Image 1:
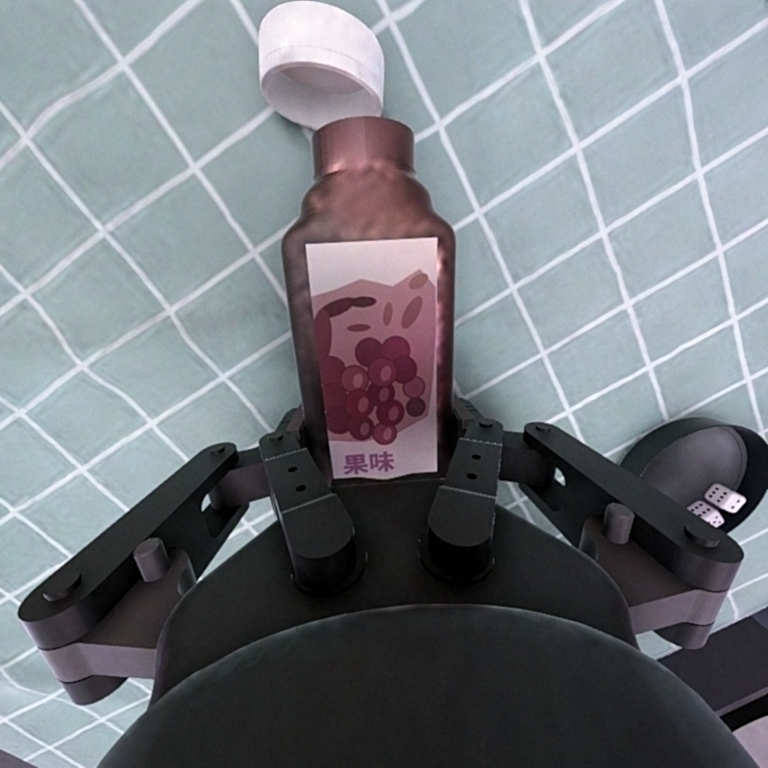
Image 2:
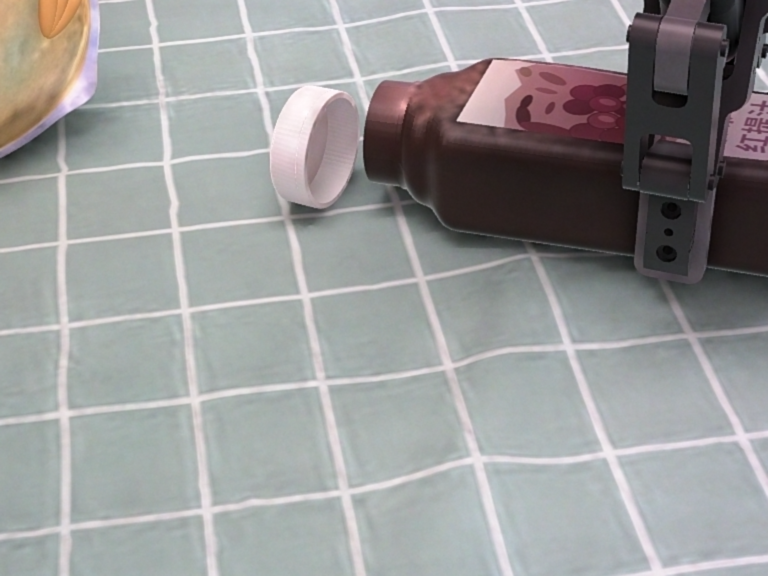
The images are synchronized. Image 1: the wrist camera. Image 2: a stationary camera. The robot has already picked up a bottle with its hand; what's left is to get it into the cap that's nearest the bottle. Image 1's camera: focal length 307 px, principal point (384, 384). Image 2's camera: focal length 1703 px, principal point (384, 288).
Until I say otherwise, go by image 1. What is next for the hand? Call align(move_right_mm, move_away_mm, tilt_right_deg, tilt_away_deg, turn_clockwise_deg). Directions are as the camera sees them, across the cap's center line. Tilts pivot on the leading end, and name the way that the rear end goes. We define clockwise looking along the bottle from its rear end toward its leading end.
align(-13.9, 3.6, -7, 1, 0)
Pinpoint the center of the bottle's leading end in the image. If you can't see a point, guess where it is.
(362, 143)
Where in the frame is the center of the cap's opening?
(323, 103)
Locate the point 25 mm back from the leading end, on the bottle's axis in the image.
(367, 221)
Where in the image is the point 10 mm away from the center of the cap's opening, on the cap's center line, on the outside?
(323, 137)
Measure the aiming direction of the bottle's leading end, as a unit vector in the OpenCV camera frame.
[-0.06, -0.96, -0.29]
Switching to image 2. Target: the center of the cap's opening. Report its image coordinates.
(332, 150)
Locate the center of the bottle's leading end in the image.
(380, 131)
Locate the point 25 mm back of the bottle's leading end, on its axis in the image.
(449, 140)
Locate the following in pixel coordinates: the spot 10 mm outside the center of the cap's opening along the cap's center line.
(358, 156)
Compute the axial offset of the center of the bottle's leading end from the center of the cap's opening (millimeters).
11.2
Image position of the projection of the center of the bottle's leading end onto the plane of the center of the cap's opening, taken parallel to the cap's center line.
(351, 124)
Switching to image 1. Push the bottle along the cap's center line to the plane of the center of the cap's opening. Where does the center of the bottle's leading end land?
(364, 104)
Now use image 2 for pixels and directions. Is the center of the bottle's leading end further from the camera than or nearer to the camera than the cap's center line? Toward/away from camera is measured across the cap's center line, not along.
Further
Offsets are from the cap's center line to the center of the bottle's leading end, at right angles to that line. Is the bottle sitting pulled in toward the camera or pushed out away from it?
Pushed out away from the camera, 10.3 mm.
